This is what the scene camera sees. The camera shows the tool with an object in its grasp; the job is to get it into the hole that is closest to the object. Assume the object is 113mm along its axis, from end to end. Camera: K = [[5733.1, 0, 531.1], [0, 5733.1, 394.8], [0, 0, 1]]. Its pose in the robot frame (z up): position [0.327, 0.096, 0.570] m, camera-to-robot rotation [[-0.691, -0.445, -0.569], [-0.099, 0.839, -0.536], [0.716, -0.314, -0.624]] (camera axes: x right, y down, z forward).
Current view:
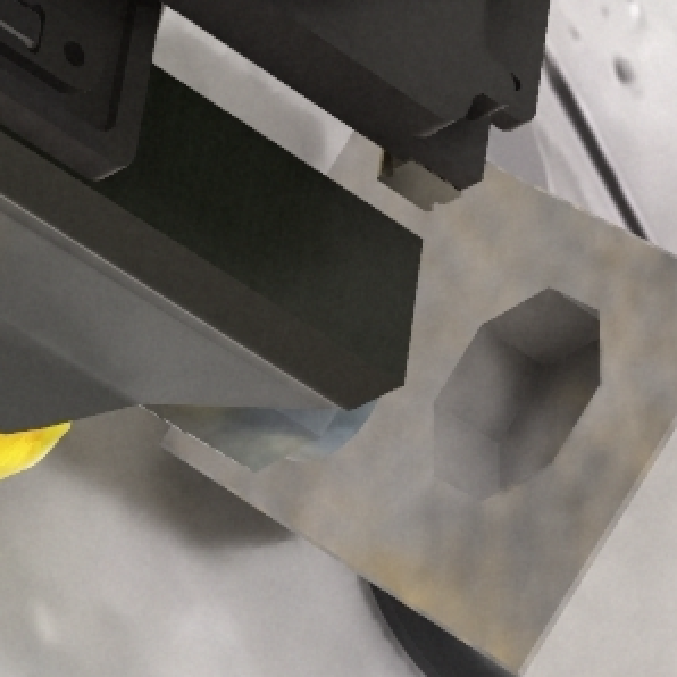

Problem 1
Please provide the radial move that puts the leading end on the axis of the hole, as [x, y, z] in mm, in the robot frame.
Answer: [0.0, -0.6, 20.7]
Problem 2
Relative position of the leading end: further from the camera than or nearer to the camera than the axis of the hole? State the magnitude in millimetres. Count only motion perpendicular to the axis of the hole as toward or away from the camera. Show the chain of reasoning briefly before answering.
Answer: Leading end at (330, 394), hole at (515, 393)
Gap along the axis ≈ 15.4 mm
Pushed straight in, it lands at (409, 443)
Its miss has a component of 63.0 px further from the camera
Scale that way ≈ 4.06 px/mm
Offset = 63.0 / 4.06 = 15.5 mm
Final answer: further, 15.5 mm
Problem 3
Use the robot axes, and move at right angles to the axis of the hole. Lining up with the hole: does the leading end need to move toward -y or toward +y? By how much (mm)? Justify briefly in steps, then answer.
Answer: Move toward the bottom of the picture ≈ -13.7 mm, along [0.00, 0.77, -0.64]
Move further from the camera ≈ -15.5 mm, along [0.00, -0.64, -0.77]
y: -13.7 × 0.77 + -15.5 × -0.64 = -0.6 mm
Final answer: -y, 0.6 mm
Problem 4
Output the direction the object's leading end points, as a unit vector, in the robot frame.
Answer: [-1.00, -0.01, 0.00]
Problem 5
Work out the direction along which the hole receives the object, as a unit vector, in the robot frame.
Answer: [-1.00, 0.00, 0.00]
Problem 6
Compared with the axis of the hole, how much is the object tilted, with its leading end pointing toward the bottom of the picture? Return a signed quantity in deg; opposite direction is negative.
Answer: -1
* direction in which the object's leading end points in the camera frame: [0.69, 0.43, 0.58]
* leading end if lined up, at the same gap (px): (437, 342)
